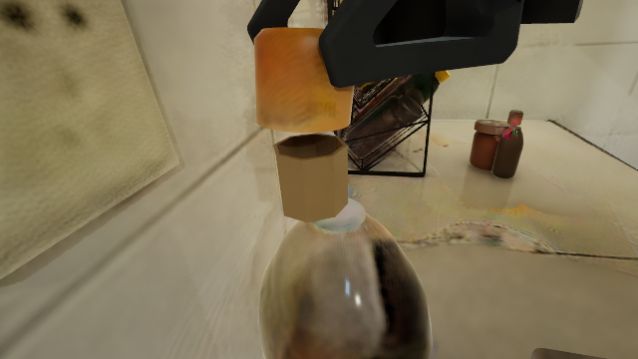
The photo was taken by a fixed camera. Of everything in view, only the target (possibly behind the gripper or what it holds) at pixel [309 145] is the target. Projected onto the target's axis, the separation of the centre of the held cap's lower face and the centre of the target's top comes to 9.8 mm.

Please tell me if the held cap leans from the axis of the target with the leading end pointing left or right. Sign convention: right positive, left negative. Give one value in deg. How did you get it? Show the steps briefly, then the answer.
Leading end at (303, 120)
20 mm back along its center line: (304, 60)
If it were straight, that would be at (298, 60)
The difference has a component of 5.3 px right
At about 3.04 px/mm, that's 5.3 / 3.04 = 1.7 mm
Its rear end leans asin(1.7 / 20) = 5° that way, so its leading end points left
So: -5

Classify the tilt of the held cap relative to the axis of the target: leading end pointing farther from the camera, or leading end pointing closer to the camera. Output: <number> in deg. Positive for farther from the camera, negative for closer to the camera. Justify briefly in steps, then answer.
If it were straight, the held cap would be seen about 74° from end-on
It's seen about 78° from end-on
Its rear end leans 78 - 74 = 4° farther from the camera, so its leading end points closer to the camera
So: -4

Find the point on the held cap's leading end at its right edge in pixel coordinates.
(350, 121)

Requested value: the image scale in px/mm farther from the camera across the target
0.9

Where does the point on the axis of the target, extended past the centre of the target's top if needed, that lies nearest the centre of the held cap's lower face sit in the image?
(307, 119)
